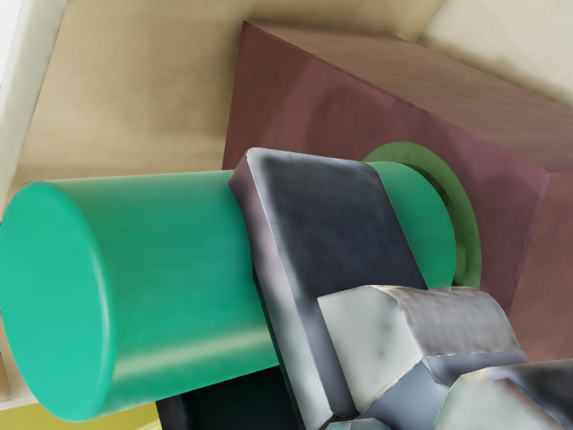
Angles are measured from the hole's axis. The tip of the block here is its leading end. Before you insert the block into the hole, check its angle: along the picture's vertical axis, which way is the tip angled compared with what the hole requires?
Up
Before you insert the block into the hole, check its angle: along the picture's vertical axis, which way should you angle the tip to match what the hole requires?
Down
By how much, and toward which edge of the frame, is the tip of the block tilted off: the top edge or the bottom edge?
3° toward the top edge
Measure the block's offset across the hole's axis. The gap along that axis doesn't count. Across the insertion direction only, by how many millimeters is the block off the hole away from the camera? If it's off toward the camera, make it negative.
-9.4 mm
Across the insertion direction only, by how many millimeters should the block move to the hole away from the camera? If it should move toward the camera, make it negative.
+9.4 mm
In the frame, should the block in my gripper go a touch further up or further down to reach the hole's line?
down
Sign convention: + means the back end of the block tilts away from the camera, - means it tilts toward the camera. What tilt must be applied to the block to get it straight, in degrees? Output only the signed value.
+6
